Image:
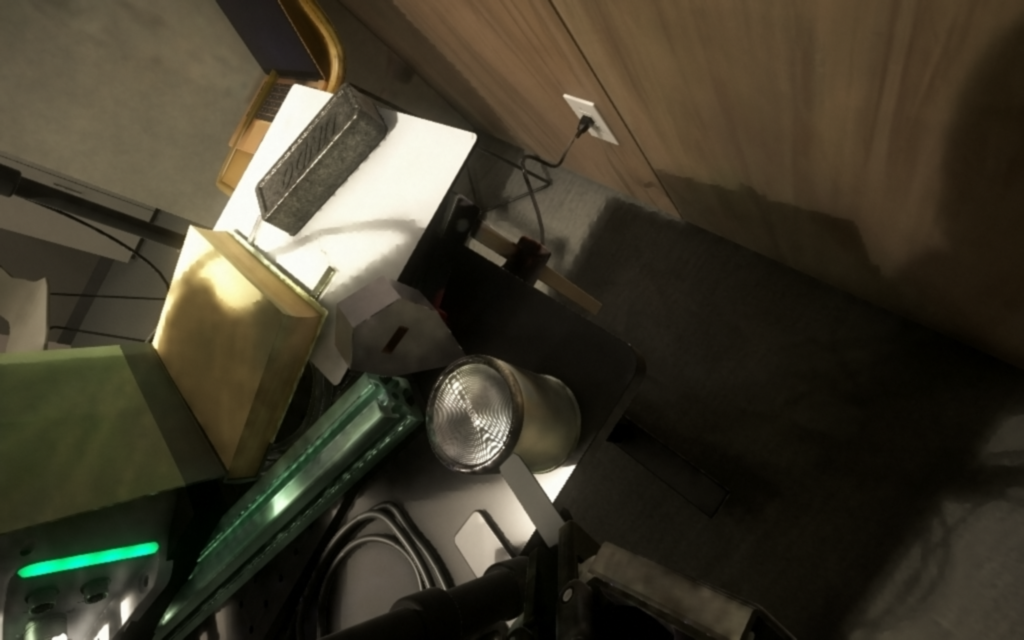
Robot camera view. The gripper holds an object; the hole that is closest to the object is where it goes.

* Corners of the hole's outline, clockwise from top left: (399, 327), (407, 329), (391, 352), (382, 350)
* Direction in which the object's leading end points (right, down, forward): [-0.56, -0.64, 0.52]
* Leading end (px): (506, 459)
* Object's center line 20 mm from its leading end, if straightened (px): (532, 493)
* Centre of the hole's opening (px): (395, 340)
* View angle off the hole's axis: 47°
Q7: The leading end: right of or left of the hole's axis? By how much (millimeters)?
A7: Right, 8.3 mm
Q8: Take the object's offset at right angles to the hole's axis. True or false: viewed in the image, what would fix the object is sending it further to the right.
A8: False
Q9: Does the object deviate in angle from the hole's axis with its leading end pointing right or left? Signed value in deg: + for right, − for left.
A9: 3
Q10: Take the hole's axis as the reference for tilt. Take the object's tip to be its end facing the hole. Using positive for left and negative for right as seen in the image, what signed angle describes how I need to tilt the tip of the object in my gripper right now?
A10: 3°
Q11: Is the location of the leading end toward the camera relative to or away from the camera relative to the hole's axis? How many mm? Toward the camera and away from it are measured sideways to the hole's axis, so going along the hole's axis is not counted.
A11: Toward, 4.8 mm
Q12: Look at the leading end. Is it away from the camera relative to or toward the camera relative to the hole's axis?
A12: Toward
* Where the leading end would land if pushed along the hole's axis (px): (403, 327)
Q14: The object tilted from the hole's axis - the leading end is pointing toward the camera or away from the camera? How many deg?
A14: Toward, 5°
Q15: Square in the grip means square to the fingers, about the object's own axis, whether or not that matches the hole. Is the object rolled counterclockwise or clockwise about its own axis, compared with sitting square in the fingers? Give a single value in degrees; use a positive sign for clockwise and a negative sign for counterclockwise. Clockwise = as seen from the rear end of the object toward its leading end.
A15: 1
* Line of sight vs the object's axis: 71°
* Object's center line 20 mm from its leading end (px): (531, 495)
